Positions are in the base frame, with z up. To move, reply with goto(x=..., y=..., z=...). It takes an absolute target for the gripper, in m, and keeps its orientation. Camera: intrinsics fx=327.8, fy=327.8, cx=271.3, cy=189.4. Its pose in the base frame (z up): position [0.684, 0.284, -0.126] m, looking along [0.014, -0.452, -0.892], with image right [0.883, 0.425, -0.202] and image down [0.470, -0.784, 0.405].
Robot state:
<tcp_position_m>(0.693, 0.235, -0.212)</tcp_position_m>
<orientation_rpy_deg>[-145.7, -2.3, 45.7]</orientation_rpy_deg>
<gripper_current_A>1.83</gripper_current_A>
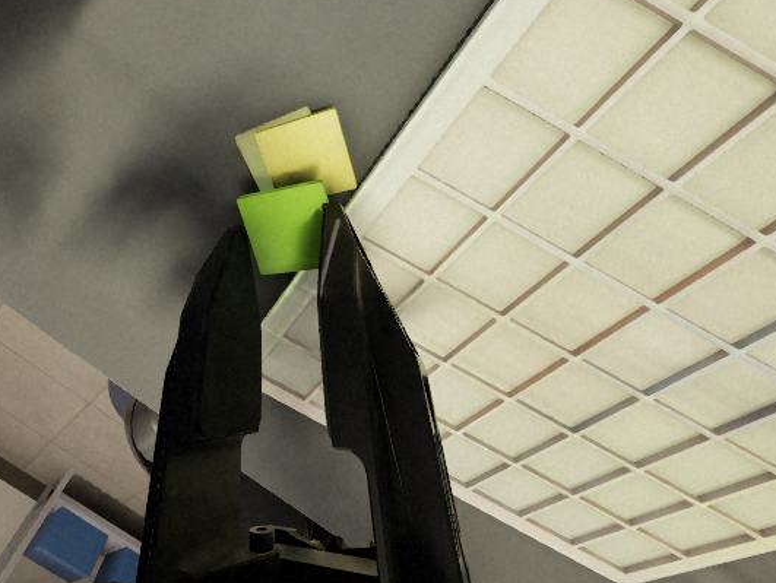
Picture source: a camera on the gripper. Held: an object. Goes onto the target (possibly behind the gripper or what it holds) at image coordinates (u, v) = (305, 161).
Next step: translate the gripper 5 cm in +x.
goto(x=0.743, y=0.235, z=-0.212)

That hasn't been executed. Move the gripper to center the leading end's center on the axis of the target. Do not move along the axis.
goto(x=0.688, y=0.252, z=-0.212)
